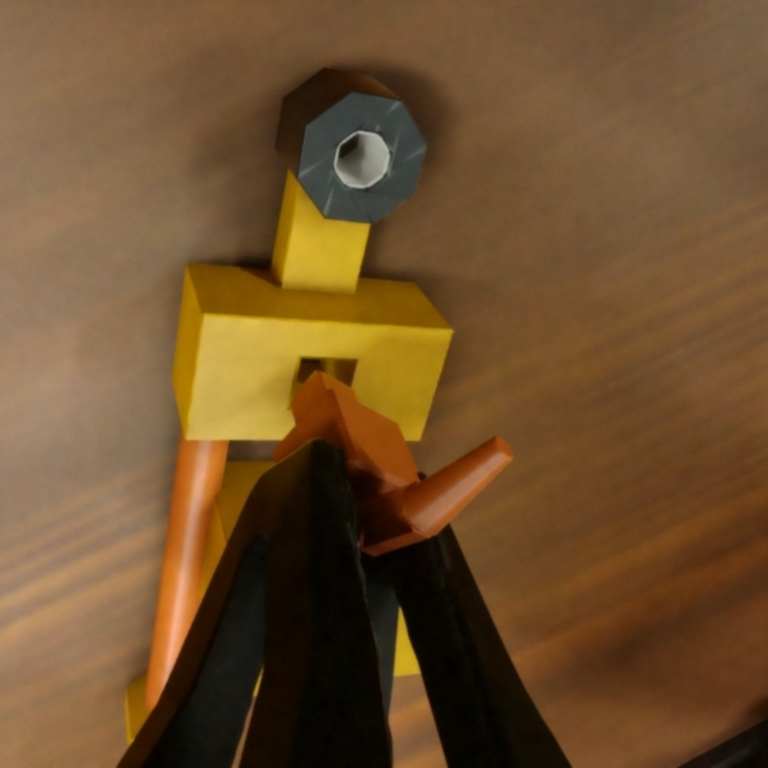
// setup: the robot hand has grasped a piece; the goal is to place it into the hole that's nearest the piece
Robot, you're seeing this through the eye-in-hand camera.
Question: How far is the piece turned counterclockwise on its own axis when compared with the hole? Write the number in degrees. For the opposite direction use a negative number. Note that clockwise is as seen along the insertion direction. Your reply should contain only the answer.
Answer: -26.5

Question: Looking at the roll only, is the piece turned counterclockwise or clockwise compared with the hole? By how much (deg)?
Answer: clockwise, 26.5°

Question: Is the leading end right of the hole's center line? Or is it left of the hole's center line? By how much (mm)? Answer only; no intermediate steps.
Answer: left, 0.7 mm

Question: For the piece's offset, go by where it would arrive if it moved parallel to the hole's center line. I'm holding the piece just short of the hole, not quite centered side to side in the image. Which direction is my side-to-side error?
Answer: Leftward.

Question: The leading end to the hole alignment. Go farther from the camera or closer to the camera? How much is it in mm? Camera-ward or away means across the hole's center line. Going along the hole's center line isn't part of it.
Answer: farther, 1.6 mm

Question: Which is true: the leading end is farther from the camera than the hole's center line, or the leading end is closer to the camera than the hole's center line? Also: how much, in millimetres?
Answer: closer, 1.6 mm

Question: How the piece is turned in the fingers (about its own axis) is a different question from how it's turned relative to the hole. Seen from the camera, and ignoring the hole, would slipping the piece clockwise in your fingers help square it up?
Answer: No

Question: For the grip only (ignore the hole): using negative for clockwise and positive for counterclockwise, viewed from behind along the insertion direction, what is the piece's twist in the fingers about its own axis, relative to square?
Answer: -5.6°

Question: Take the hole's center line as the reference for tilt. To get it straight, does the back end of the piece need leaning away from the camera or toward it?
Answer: Toward the camera

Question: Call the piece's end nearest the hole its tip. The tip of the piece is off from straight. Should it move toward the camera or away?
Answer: away

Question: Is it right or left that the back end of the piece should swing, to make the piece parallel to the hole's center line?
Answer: right

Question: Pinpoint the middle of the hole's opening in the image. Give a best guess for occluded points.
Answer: [322, 384]

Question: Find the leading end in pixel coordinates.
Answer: [318, 386]

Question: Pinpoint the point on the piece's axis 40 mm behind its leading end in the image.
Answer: [378, 568]

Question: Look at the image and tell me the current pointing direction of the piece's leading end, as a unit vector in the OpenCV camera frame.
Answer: [-0.26, -0.60, 0.76]

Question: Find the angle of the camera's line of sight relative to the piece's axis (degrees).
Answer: 39.1°

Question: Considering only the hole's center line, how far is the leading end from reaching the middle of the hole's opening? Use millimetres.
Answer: 2.4 mm

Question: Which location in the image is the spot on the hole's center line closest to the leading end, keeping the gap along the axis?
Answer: [325, 391]

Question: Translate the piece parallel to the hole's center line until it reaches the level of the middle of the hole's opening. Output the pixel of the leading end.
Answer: [315, 379]

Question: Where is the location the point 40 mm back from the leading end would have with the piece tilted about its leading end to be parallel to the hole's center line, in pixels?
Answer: [396, 548]

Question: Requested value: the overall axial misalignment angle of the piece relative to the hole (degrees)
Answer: 5.6°
